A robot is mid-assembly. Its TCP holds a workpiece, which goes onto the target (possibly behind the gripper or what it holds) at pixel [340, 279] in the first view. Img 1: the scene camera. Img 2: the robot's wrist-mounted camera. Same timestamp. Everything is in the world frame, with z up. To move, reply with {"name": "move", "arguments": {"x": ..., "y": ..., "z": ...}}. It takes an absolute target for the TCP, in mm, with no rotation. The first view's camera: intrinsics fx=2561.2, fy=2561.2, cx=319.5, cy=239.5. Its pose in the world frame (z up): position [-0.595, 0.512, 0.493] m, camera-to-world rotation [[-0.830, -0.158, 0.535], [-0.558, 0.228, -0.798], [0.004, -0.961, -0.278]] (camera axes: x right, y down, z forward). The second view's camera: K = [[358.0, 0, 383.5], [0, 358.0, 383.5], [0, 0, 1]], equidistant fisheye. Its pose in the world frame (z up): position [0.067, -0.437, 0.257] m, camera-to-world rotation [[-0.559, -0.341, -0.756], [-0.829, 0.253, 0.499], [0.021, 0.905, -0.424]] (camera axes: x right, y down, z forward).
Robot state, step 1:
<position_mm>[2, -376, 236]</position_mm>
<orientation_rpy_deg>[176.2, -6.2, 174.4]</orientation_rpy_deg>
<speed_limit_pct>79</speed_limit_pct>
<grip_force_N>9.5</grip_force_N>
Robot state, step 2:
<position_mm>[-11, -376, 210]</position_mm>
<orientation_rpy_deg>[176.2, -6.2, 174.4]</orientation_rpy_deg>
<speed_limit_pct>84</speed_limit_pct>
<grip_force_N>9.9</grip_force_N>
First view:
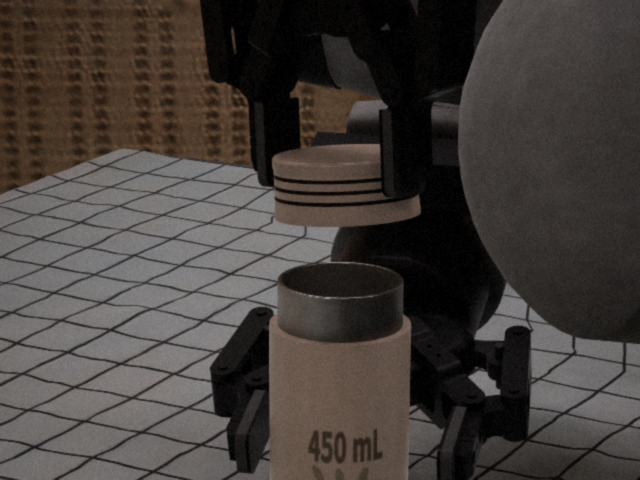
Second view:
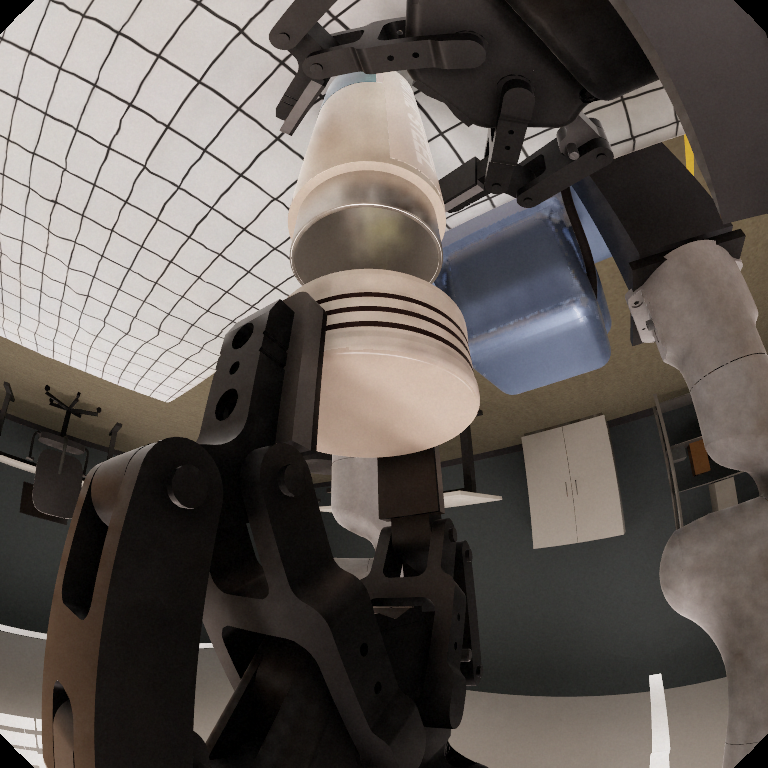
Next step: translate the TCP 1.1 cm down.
{"name": "move", "arguments": {"x": -11, "y": -376, "z": 199}}
